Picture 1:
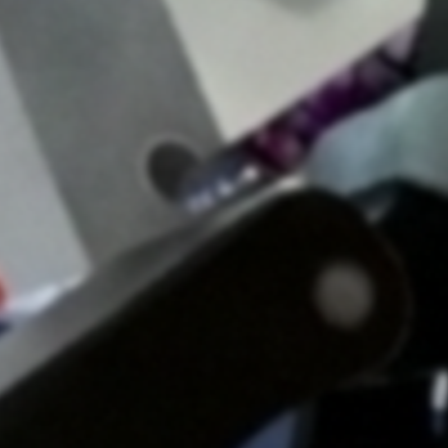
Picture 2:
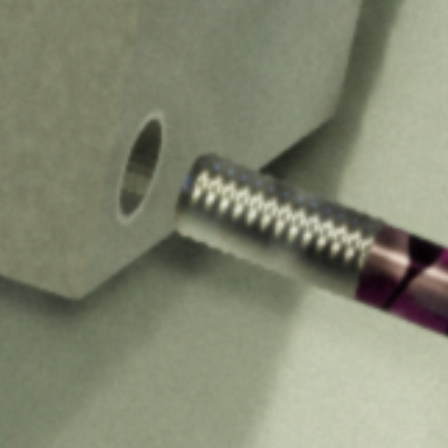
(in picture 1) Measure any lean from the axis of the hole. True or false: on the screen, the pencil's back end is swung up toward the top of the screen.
True
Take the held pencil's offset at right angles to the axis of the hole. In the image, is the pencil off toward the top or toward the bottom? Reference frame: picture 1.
Bottom
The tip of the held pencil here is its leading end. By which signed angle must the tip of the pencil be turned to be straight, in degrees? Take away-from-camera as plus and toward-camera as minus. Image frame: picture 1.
+6°
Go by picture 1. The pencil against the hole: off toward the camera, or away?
toward the camera
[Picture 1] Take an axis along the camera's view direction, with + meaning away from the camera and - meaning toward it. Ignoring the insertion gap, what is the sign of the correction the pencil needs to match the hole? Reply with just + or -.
+
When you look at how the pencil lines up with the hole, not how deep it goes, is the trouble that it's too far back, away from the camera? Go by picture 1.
No
